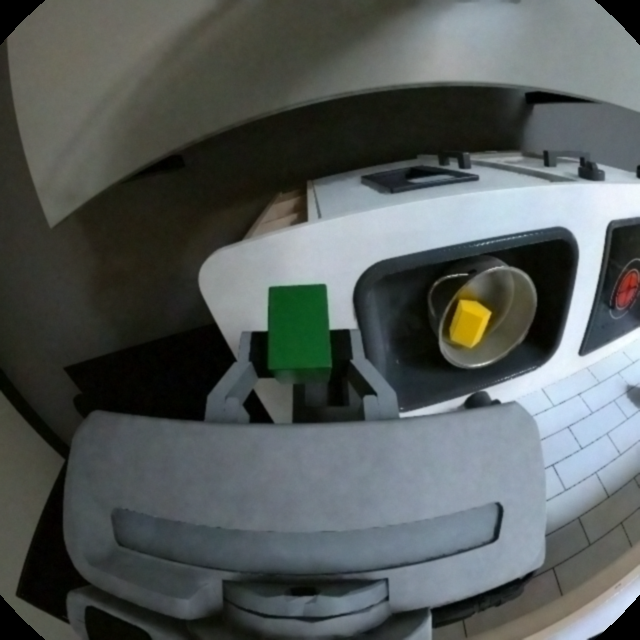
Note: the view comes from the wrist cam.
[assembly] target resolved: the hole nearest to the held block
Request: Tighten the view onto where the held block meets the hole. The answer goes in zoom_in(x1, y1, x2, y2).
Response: zoom_in(190, 260, 410, 480)
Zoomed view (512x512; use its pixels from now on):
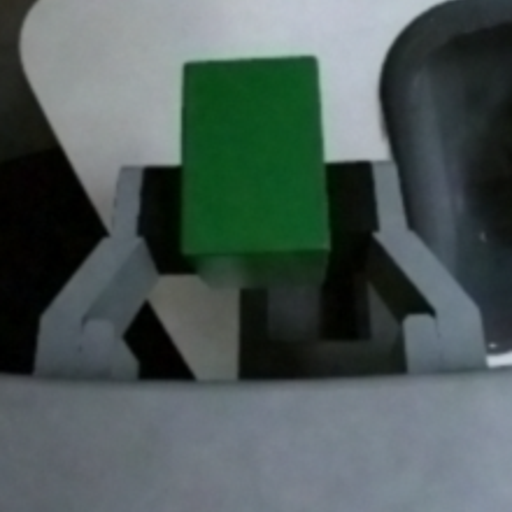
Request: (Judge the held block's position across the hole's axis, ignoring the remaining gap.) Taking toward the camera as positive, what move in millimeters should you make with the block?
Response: -4 mm
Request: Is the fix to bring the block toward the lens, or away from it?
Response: Away from the lens, 4 mm.
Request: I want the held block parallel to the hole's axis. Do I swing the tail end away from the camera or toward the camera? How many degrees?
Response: away, 16 degrees
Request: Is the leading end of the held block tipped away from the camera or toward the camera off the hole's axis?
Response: away
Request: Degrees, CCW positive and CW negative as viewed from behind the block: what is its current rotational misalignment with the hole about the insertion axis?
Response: 2°
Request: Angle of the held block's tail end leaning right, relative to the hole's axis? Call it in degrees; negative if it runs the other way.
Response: -3
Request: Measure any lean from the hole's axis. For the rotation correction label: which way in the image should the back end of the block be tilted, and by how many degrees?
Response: Right, 3°
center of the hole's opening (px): [317, 275]
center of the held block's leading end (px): [263, 207]
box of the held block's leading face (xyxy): [207, 128, 324, 290]
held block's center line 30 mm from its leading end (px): [254, 162]
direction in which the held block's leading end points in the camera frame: [0.00, 0.37, 0.93]
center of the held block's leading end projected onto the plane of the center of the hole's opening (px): [259, 279]
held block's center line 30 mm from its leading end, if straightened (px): [267, 125]
